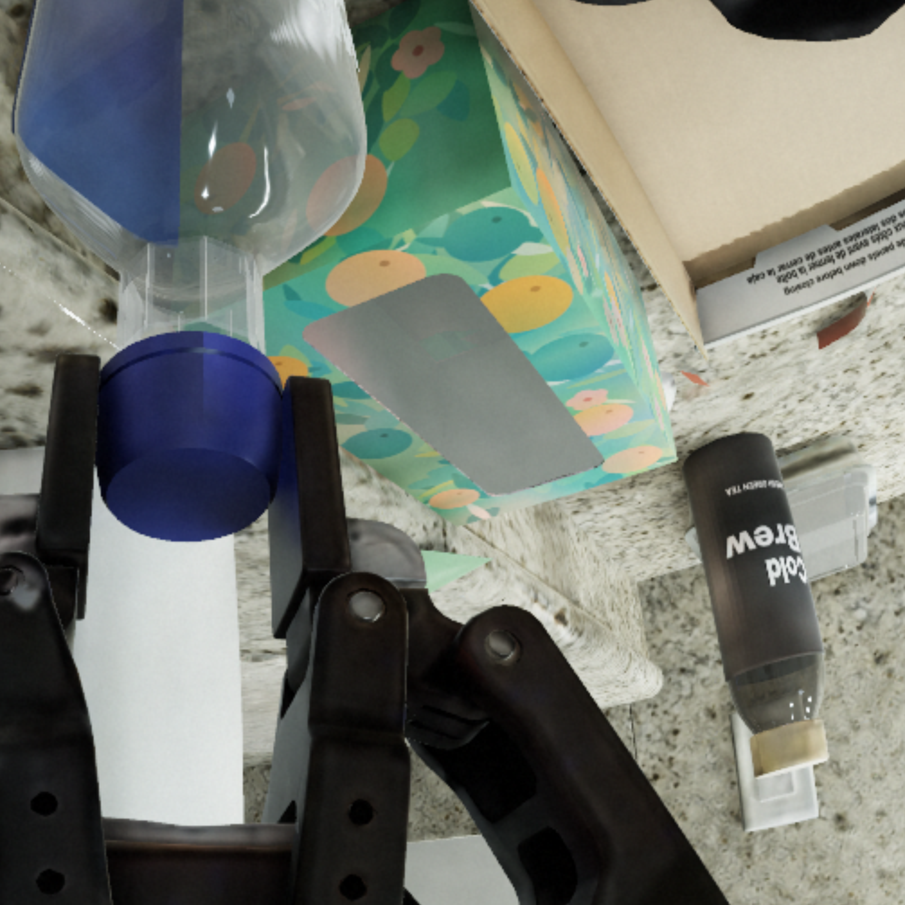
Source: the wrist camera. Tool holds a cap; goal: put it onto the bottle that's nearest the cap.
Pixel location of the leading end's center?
[187, 393]
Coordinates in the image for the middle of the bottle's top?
[191, 359]
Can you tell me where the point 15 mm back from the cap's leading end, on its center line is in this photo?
[188, 464]
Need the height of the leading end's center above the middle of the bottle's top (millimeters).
6.9
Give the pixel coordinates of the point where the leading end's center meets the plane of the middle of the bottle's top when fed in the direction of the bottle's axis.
[188, 358]
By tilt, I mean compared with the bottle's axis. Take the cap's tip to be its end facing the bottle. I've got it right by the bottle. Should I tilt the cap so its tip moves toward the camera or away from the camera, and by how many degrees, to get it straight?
Tip toward the camera, 12°
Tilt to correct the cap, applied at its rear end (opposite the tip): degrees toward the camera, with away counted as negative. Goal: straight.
-12°
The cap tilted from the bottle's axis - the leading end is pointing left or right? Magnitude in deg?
1° left
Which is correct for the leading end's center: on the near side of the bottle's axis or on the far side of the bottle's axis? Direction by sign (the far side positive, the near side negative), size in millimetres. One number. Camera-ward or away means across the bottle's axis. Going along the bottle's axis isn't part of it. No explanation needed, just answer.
-0.1
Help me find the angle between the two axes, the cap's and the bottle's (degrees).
12
